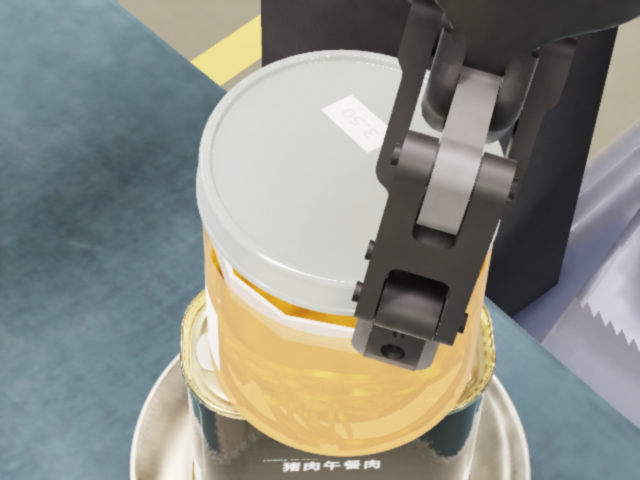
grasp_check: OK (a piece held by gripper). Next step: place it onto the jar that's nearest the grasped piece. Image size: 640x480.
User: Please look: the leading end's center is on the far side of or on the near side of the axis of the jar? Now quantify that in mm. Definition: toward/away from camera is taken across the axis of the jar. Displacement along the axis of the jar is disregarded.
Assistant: 0.3 mm to the far side
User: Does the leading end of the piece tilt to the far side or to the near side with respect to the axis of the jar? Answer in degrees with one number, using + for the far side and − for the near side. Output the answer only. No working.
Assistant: -1.6
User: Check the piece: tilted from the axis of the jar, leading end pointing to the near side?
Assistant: yes
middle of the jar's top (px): [348, 217]
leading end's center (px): [349, 190]
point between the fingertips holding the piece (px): [422, 237]
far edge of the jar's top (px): [354, 113]
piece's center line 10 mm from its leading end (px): [352, 167]
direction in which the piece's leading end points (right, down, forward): [-0.08, 0.60, 0.79]
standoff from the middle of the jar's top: 11.8 mm
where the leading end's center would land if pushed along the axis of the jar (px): [347, 216]
